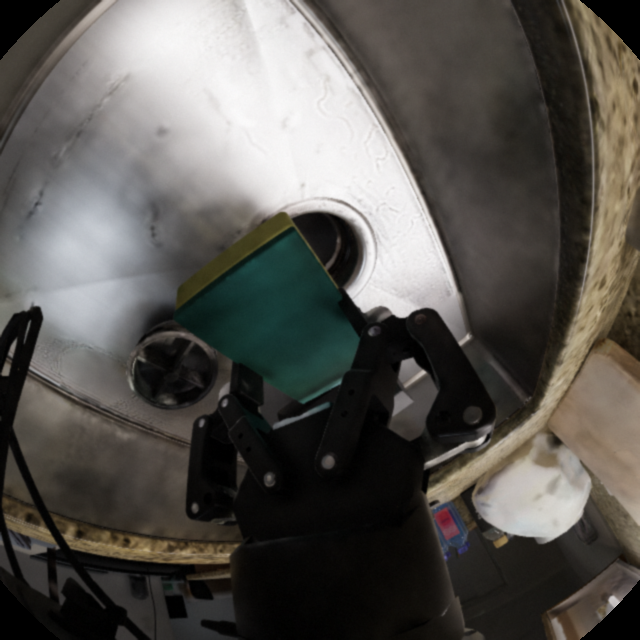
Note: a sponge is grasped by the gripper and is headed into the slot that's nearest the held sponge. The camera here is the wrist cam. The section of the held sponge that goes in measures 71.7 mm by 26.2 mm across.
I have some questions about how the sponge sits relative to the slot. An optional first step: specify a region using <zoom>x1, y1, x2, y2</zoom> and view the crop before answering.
<zoom>210, 230, 520, 540</zoom>
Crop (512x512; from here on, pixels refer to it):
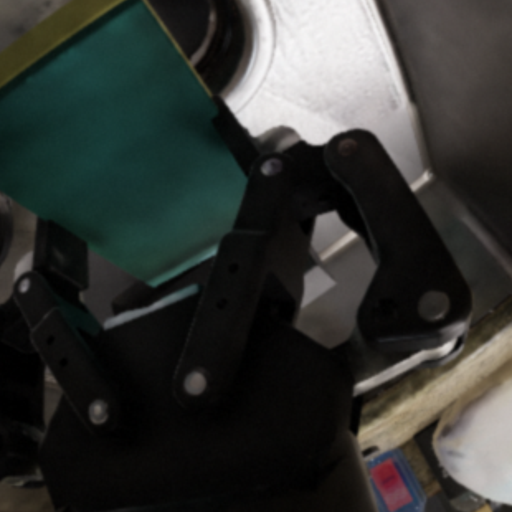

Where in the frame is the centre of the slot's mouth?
(169, 285)

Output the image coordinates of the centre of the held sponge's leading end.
(209, 231)

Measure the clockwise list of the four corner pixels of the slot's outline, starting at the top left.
(110, 300), (217, 223), (239, 264), (122, 343)

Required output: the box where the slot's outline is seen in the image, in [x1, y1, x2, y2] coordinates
[110, 223, 239, 343]

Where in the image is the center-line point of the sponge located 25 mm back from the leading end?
(186, 209)

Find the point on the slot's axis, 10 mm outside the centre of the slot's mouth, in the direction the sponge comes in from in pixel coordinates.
(157, 279)

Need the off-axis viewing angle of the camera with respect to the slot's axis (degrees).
40

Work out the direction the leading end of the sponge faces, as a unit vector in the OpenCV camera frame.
[0.45, 0.52, 0.73]

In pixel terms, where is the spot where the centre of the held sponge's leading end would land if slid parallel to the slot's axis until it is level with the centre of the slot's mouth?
(216, 236)

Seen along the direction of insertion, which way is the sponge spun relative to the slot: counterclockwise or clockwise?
It's spun clockwise.

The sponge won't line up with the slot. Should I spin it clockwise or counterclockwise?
Spin it 4° counterclockwise.

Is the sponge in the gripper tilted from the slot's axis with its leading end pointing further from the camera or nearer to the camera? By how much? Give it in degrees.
7 degrees further

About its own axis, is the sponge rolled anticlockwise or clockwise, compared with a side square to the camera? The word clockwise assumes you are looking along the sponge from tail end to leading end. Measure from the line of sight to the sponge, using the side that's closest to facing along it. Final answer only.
clockwise

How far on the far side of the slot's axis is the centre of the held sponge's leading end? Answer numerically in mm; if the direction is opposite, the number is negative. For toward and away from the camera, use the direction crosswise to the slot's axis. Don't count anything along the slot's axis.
-9

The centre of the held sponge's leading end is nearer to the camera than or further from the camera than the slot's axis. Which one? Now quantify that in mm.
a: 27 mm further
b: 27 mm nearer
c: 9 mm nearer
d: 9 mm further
c
